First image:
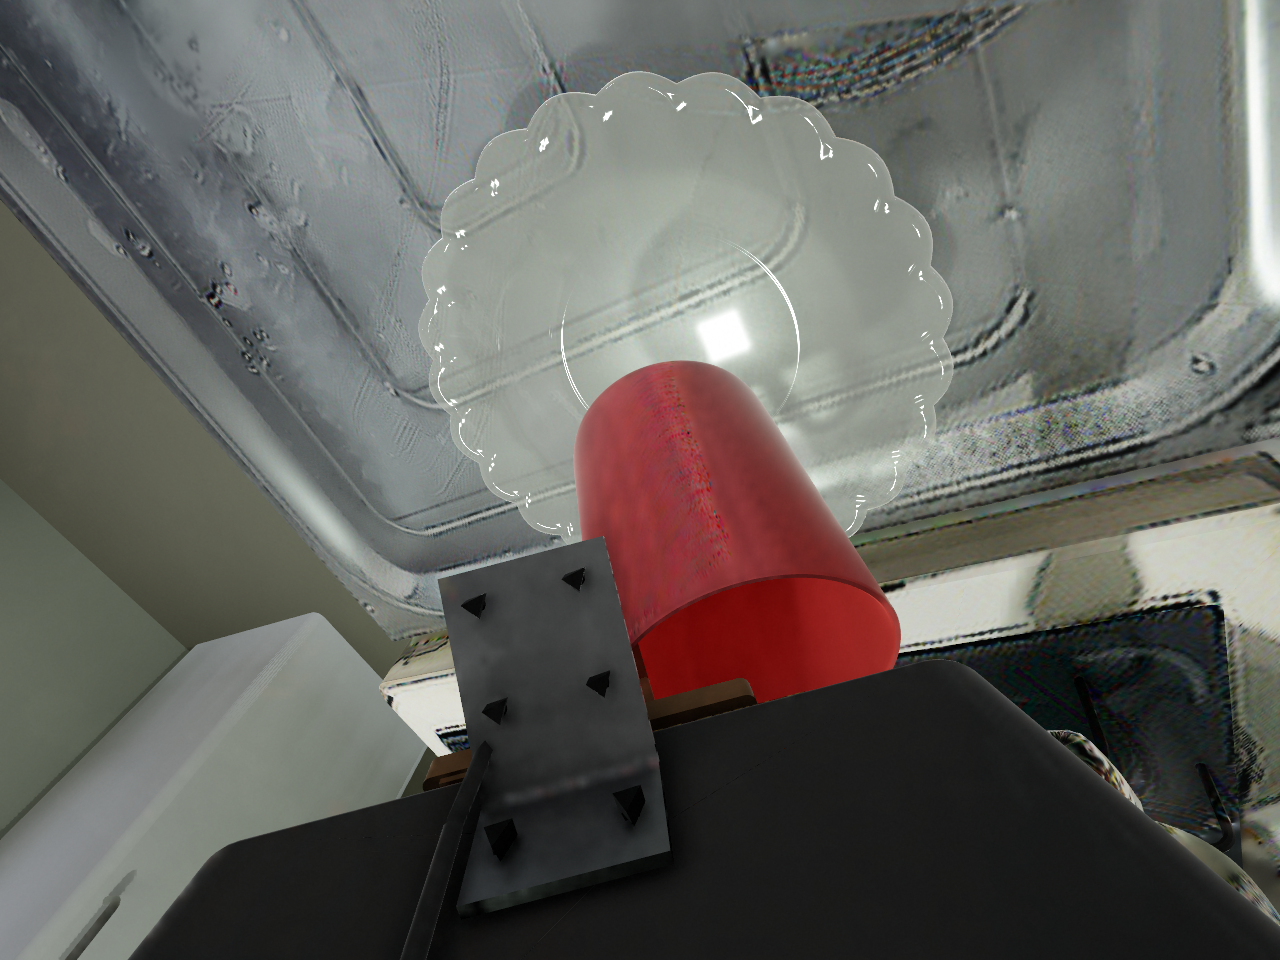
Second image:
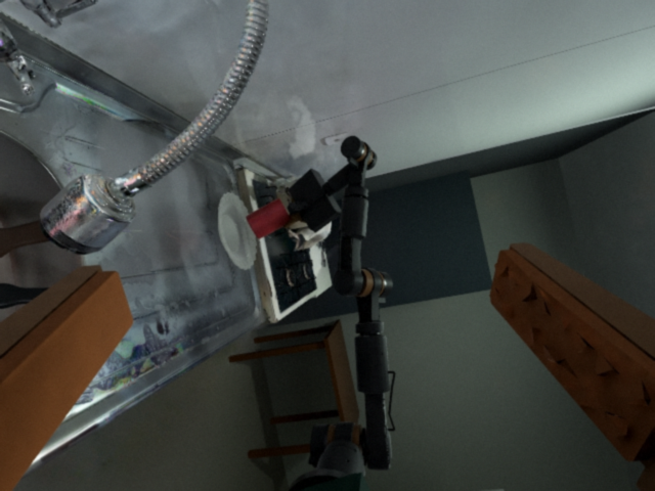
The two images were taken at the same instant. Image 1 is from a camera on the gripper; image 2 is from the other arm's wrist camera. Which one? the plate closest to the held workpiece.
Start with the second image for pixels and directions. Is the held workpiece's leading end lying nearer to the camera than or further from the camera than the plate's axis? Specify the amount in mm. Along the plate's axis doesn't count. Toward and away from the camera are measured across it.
Further, 12.2 mm
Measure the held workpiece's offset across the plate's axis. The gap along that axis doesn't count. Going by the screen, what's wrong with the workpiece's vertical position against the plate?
It's high
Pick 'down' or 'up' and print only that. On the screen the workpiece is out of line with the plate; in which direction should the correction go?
down
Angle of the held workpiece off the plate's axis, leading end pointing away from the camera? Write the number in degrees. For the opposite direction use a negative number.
-15
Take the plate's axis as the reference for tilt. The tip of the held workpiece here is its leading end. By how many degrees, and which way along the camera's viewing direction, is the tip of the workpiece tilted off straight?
15° toward the camera
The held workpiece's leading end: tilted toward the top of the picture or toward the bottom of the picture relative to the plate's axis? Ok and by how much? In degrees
Down, 16°
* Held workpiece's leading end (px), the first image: (670, 445)
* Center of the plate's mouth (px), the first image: (666, 382)
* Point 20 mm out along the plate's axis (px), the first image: (657, 404)
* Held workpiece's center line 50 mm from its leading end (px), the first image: (703, 533)
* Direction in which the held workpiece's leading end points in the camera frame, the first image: [-0.17, -0.60, 0.78]
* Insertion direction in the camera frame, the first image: [0.20, -0.55, 0.81]
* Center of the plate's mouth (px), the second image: (239, 231)
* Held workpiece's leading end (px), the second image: (252, 227)
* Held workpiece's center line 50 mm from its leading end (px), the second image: (268, 219)
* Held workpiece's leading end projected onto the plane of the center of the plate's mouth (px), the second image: (240, 230)
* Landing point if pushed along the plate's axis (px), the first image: (683, 404)
